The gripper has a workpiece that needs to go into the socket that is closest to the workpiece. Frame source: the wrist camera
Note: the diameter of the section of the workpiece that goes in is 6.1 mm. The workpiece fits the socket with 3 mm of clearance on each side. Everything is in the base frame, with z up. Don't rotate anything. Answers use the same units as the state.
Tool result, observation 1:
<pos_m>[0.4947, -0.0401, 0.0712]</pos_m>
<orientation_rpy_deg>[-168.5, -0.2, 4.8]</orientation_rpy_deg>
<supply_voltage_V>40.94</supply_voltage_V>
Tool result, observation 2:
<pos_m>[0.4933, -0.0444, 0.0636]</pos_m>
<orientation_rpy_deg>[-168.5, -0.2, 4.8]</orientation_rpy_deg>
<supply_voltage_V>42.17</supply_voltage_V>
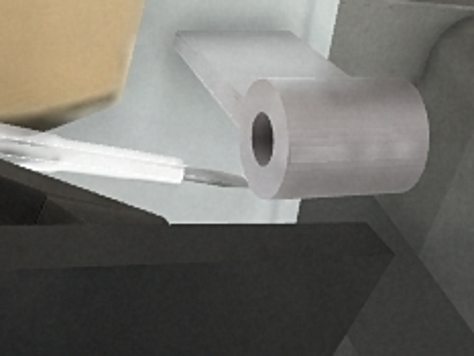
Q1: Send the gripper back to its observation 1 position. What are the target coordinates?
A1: [0.4947, -0.0401, 0.0712]
